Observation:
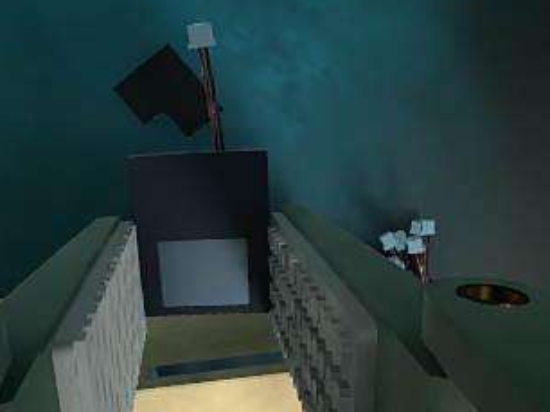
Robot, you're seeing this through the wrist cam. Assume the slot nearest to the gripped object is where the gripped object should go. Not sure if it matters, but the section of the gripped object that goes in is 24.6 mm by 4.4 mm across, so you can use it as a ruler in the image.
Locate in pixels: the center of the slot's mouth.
(216,364)
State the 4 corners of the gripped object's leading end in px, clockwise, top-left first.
(145,308), (271,304), (271,312), (142,317)
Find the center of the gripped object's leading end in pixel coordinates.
(207,310)
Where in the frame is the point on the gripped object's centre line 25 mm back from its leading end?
(198,181)
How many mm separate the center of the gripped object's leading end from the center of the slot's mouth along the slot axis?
12 mm
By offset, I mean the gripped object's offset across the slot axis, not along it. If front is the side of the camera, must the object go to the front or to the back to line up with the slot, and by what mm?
To the back, 3 mm.
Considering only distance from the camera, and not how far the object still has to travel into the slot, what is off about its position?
It is too close to the camera
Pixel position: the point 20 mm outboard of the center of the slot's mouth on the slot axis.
(200,269)
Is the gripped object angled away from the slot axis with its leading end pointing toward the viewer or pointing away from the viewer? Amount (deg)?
4° away
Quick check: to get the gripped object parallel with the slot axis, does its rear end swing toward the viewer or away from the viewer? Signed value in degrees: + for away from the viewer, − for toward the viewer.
4
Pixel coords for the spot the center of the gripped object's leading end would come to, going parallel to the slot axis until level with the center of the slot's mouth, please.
(217,370)
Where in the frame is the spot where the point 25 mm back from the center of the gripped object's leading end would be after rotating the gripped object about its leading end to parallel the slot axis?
(185,181)
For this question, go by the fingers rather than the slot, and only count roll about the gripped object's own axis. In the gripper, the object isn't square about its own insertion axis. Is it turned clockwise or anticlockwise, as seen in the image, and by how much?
clockwise, 5°
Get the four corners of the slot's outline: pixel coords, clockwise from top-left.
(156,366), (280,351), (281,362), (152,378)
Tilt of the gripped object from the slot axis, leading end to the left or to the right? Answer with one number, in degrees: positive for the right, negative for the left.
-6
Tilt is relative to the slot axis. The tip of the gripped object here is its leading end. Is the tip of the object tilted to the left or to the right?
The tip is tilted to the left.
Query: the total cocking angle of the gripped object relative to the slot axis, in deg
7
